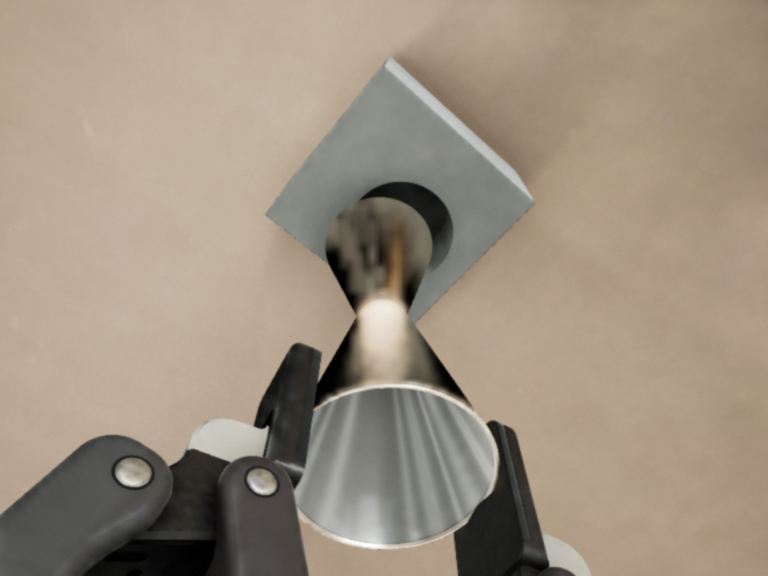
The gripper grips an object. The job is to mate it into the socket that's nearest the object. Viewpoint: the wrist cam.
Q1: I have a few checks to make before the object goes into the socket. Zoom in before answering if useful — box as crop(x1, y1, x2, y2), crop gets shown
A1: crop(170, 60, 580, 470)
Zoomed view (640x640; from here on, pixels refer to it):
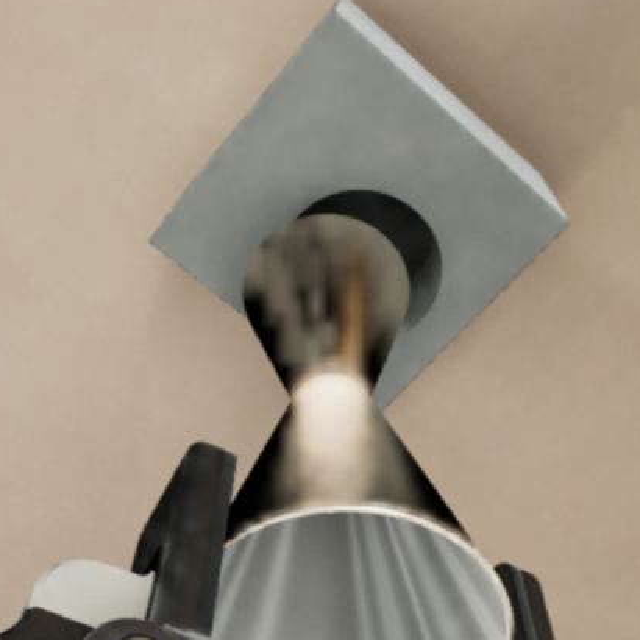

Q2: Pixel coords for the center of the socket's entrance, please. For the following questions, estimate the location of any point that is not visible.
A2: [359, 270]

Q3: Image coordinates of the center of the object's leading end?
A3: [326, 292]

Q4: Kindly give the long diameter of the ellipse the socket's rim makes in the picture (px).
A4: 164

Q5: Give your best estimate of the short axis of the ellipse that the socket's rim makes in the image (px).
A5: 155

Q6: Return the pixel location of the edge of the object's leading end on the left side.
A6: [242, 287]

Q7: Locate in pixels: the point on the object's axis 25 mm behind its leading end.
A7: [328, 340]

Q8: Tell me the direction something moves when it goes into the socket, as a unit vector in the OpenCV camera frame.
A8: [0.04, -0.41, 0.91]

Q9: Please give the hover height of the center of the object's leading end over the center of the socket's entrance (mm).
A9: 15.8

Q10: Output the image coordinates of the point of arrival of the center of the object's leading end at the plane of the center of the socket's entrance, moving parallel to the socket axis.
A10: [329, 270]

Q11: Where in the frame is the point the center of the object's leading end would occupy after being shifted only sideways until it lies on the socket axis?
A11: [358, 292]

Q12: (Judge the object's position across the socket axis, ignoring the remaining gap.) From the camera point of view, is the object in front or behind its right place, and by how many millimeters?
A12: Behind, 0.9 mm

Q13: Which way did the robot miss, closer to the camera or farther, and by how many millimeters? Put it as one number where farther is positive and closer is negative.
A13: +0.9 mm

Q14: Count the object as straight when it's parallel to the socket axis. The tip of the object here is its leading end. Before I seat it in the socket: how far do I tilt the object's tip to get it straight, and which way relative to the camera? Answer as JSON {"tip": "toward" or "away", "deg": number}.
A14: {"tip": "away", "deg": 4}

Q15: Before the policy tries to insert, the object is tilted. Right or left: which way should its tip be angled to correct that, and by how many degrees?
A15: Right, 4 degrees

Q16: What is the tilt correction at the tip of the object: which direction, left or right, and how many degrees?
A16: Right, 4°
